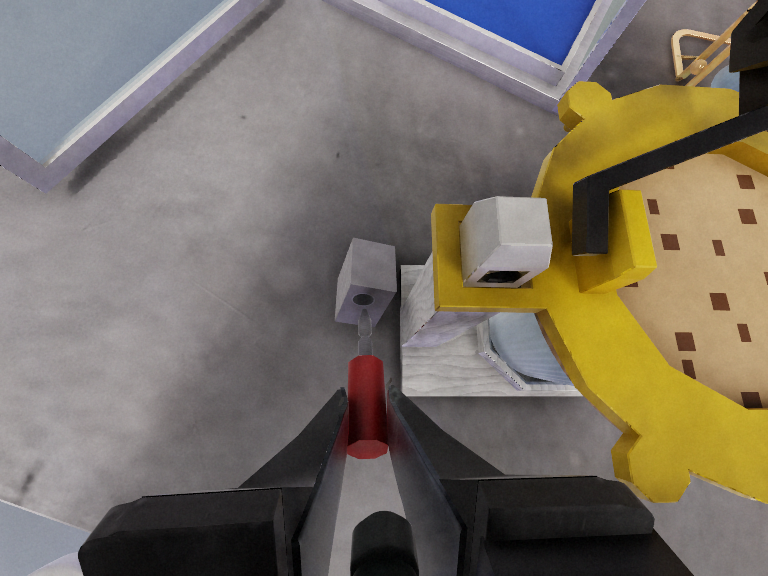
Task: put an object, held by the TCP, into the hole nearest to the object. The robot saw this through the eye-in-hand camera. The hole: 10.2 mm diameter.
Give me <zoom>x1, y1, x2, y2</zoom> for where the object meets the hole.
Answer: <zoom>310, 280, 420, 390</zoom>
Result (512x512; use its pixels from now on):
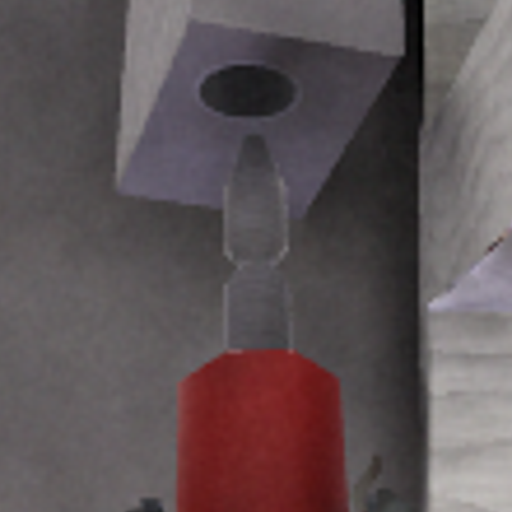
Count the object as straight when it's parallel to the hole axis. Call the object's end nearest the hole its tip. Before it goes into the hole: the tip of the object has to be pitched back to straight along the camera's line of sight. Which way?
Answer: Toward the lens
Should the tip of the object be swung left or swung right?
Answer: It should be swung right.
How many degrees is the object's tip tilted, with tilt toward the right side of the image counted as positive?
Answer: -2°
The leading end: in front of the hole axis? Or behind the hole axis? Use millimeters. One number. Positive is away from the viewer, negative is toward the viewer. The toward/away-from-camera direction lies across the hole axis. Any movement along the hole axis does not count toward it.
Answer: -0.2
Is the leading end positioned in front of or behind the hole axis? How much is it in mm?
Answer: in front, 0.2 mm
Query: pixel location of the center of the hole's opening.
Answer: (247, 92)
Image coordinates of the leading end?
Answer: (253, 141)
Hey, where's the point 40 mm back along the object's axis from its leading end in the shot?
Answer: (260, 473)
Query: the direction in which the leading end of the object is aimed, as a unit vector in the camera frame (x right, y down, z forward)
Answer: [-0.06, -0.66, 0.75]
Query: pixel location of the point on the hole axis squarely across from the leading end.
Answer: (246, 142)
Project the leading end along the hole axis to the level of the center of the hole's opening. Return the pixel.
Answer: (254, 91)
